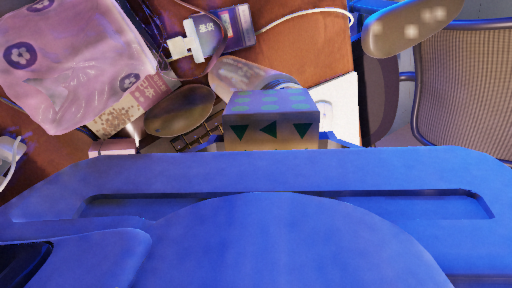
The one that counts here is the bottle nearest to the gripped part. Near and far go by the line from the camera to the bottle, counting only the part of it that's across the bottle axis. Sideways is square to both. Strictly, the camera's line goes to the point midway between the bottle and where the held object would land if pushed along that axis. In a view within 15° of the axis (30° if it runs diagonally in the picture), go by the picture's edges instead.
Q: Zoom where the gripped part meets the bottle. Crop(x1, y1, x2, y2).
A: crop(150, 10, 330, 190)
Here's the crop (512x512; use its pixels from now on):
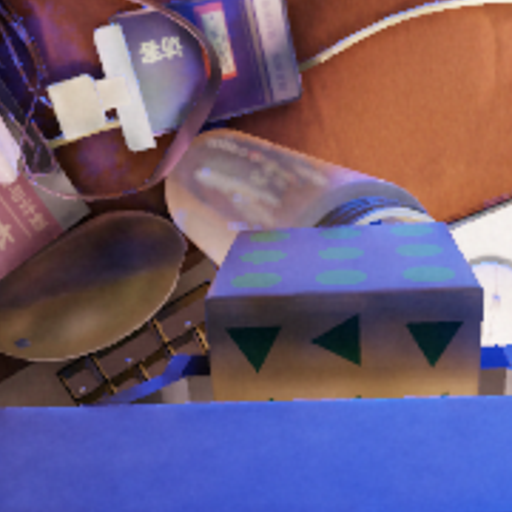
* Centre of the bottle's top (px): x=390, y=291
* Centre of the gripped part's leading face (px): x=343, y=322
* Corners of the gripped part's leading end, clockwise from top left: x=236, y=229, x=445, y=220, x=439, y=406, x=254, y=411
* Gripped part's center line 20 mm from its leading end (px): x=343, y=350
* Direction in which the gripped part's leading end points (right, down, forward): [0.05, -0.44, 0.90]
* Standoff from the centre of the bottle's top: 22 mm
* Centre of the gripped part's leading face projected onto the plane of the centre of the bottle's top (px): x=313, y=299
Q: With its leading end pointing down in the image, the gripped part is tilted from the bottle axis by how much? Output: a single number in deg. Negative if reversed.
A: -15
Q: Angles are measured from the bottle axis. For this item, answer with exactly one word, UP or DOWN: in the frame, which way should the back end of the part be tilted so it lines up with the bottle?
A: UP
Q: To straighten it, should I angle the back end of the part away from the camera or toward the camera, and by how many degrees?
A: Away from the camera, 20 degrees
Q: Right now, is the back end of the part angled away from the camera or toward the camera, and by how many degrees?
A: Toward the camera, 20 degrees
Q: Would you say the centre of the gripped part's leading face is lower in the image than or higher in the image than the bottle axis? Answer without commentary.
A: Lower
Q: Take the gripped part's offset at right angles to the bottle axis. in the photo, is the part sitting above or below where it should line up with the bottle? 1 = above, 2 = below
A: 2
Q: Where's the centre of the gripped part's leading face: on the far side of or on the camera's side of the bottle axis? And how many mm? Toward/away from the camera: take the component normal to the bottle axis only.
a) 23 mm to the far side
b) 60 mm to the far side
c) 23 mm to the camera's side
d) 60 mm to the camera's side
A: c
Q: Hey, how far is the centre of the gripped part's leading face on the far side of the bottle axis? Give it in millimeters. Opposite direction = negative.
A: -23
